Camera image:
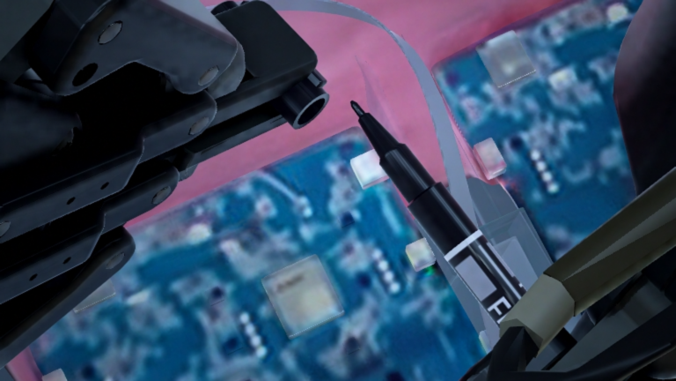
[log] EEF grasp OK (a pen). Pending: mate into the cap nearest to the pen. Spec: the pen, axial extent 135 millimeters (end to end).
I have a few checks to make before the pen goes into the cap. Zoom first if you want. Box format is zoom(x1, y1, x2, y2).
zoom(300, 0, 490, 190)
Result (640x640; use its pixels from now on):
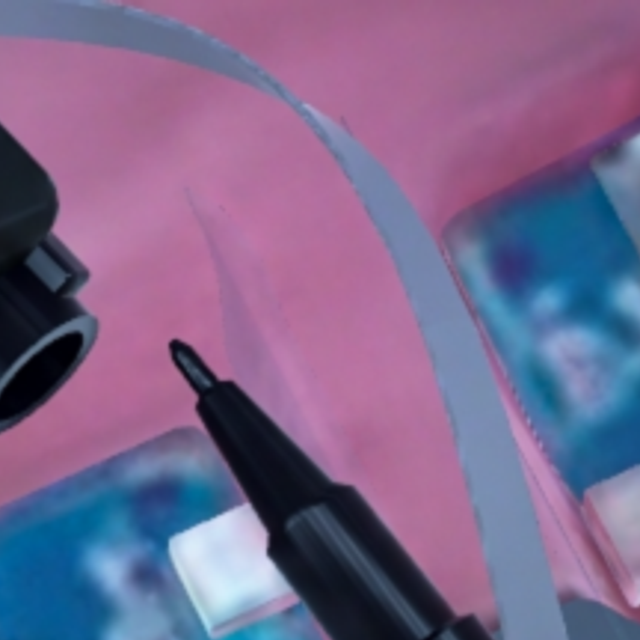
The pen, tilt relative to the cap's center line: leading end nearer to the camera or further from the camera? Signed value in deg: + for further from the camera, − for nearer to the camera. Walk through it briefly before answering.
If it were straight, the pen would be seen about 72° from end-on
It's seen about 82° from end-on
Its tail end leans 82 - 72 = 10° further from the camera, so its leading end points nearer to the camera
Final answer: -10
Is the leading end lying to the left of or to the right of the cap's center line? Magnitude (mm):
Right, 8.1 mm
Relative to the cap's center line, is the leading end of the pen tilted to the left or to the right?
Right
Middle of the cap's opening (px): [36, 375]
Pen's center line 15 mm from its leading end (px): [310, 520]
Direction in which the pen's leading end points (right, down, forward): [-0.61, -0.79, 0.10]
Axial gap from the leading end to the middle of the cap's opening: 4.1 mm
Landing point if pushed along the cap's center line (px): [131, 298]
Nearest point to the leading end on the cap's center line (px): [77, 418]
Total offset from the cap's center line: 8.3 mm
